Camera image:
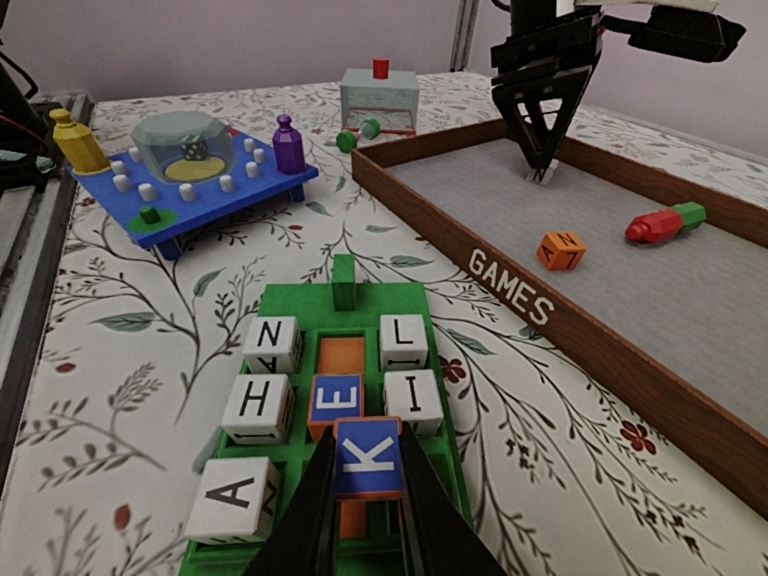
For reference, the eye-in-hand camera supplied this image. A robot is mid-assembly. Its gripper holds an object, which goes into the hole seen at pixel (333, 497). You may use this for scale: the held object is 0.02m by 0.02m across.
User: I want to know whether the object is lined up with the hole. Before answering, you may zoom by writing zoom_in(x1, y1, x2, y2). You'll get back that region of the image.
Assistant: zoom_in(270, 306, 540, 576)
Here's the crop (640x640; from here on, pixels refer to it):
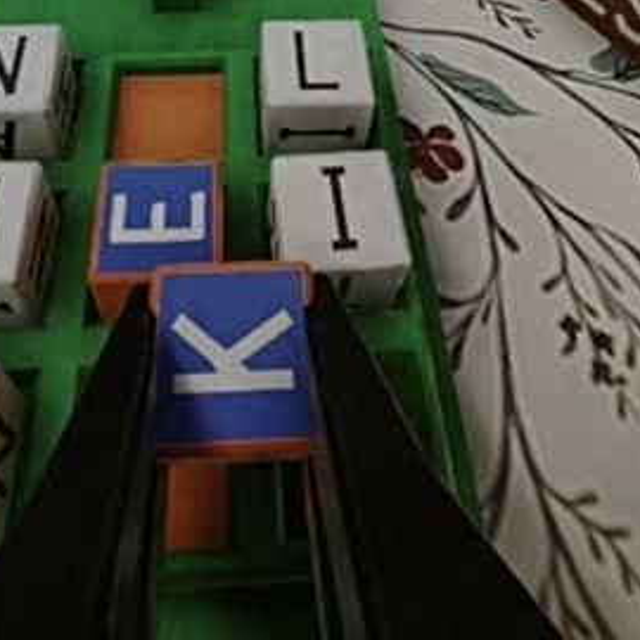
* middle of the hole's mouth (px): (151, 453)
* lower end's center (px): (232, 375)
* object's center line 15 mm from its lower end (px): (233, 357)
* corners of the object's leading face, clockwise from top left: (163, 299), (299, 294), (310, 459), (156, 467)
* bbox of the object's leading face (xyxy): [156, 294, 310, 467]
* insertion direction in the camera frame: [-0.04, 0.70, 0.71]
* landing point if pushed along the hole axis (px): (232, 401)
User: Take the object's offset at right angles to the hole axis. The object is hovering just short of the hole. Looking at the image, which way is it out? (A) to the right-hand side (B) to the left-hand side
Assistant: A
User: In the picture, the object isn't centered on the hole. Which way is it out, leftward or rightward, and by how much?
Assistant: Rightward, 11.6 mm
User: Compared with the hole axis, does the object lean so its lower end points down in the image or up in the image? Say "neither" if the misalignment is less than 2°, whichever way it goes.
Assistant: up
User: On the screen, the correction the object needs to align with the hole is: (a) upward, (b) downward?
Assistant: (b) downward
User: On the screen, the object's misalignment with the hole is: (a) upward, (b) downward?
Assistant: (a) upward
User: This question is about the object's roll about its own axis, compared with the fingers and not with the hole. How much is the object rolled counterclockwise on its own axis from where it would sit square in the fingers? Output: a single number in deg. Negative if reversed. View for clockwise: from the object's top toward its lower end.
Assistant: 0
